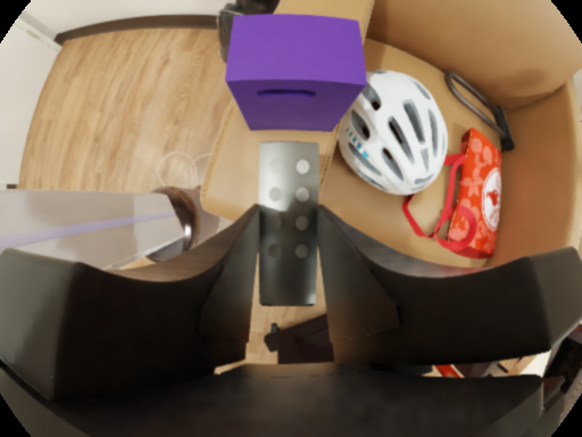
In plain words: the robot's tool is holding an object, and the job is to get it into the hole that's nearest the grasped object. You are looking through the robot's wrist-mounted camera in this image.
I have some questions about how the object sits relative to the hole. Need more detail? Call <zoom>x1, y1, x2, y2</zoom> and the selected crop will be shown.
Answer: <zoom>130, 40, 480, 390</zoom>
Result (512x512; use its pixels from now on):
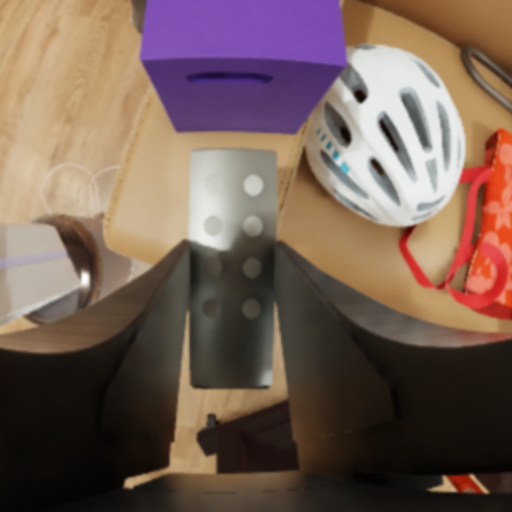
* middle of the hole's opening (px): (229, 77)
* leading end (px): (233, 150)
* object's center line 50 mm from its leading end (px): (232, 283)
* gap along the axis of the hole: 28 mm
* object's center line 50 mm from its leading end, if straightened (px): (232, 283)
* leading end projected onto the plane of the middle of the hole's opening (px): (234, 82)
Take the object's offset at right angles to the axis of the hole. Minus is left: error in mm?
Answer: 2 mm
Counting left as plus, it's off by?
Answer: -2 mm
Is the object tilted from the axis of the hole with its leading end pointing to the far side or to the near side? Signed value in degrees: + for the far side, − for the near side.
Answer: +0.6
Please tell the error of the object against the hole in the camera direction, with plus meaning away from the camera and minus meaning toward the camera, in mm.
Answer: +5 mm
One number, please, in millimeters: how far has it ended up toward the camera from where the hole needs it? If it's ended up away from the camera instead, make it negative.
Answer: -5 mm
